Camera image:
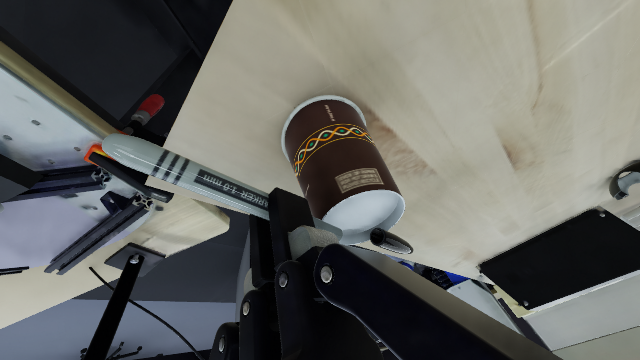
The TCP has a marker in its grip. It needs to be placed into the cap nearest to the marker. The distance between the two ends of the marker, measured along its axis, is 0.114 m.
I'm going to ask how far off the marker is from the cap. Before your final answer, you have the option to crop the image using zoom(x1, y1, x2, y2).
zoom(300, 200, 400, 300)
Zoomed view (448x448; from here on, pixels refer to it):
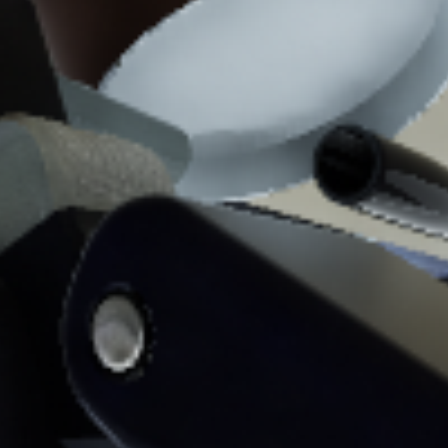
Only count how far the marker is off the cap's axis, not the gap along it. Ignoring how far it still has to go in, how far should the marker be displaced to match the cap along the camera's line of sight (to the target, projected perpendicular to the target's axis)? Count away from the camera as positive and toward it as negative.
-5.6 mm
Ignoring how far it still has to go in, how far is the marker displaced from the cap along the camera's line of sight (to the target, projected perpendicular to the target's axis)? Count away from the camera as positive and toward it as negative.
+5.6 mm
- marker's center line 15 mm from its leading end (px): (90, 125)
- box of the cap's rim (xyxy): [317, 130, 374, 196]
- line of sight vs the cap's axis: 34 degrees
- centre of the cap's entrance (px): (345, 163)
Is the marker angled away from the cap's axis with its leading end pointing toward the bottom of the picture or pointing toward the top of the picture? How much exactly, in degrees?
down, 2 degrees
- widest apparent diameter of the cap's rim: 66 px
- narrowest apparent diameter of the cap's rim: 56 px
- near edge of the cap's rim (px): (373, 172)
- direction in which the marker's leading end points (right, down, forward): [0.72, 0.42, 0.55]
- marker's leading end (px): (167, 157)
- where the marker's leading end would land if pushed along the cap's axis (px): (301, 204)
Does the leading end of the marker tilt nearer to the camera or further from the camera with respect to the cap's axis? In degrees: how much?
nearer, 2 degrees
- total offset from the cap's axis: 10.2 mm
